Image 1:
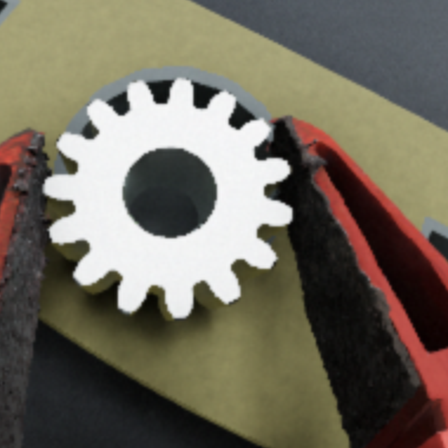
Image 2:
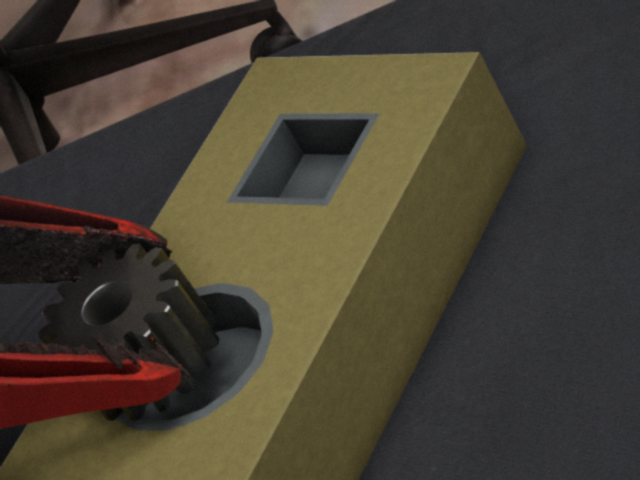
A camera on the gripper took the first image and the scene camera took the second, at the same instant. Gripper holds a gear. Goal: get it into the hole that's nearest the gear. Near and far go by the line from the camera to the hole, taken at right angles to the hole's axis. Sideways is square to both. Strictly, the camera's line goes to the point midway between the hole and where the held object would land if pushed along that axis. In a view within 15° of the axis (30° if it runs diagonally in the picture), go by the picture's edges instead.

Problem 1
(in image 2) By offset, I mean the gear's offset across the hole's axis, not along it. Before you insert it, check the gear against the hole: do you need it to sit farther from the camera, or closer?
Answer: Closer
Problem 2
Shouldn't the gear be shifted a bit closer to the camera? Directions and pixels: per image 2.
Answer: Yes
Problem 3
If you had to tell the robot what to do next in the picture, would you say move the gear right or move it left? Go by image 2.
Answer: I'd say move it right.
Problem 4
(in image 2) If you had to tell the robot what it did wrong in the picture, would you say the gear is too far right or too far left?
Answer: I'd say it's too far left.
